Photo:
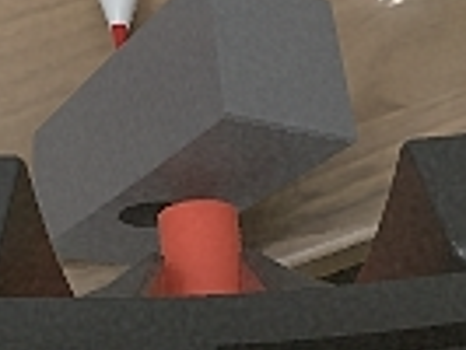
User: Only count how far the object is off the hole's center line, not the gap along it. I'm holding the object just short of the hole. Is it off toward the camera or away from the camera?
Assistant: It's off toward the camera.

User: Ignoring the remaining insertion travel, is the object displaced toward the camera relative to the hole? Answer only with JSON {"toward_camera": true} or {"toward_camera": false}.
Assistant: {"toward_camera": true}

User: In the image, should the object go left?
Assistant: Yes

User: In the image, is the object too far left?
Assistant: No
